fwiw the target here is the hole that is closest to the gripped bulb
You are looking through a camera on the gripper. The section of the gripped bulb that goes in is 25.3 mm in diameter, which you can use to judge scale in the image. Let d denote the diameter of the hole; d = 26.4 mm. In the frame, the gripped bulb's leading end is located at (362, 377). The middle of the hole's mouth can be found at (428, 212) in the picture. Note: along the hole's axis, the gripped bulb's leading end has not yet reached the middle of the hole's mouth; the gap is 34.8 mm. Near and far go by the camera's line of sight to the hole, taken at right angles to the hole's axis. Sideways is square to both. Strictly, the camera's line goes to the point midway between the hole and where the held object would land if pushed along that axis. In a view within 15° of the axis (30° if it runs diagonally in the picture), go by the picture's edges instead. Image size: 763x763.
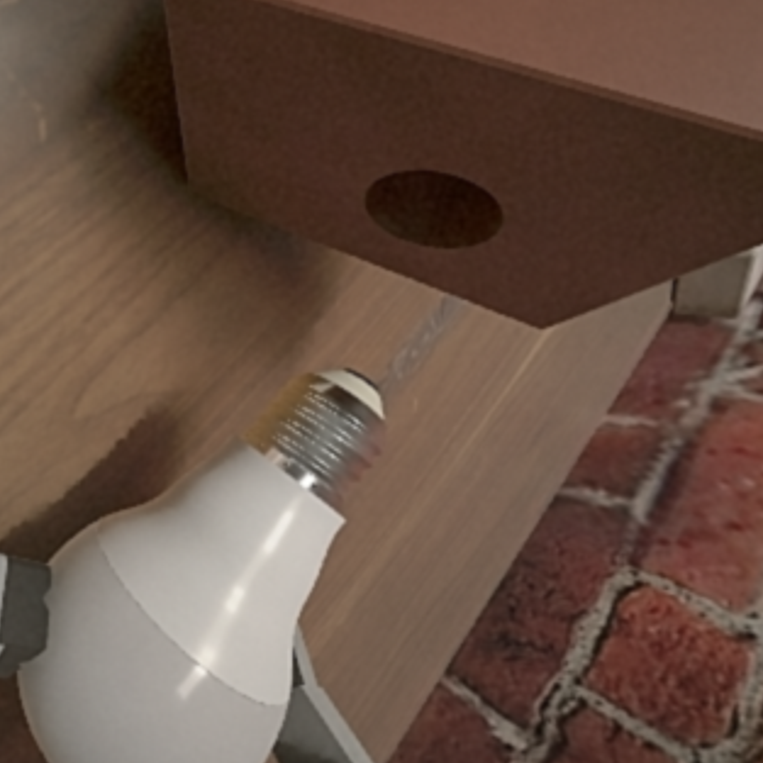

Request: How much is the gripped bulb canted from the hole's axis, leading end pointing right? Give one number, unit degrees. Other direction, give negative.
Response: 11
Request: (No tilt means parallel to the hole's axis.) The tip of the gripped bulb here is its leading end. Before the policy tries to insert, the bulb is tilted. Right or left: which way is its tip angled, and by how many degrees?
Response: Right, 11 degrees
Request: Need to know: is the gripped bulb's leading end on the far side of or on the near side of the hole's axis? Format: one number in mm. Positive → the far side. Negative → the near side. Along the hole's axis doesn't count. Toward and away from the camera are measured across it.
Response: 11
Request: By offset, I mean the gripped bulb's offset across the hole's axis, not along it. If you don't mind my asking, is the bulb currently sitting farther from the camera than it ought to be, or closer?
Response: farther
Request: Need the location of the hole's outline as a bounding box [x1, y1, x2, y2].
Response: [364, 170, 503, 248]
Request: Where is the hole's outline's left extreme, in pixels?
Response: (364, 196)
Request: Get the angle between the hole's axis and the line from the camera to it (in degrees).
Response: 58
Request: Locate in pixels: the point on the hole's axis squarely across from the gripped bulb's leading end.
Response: (356, 360)
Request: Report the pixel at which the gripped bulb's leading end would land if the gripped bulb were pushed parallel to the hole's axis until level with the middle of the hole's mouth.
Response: (427, 242)
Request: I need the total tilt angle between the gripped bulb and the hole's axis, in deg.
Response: 11
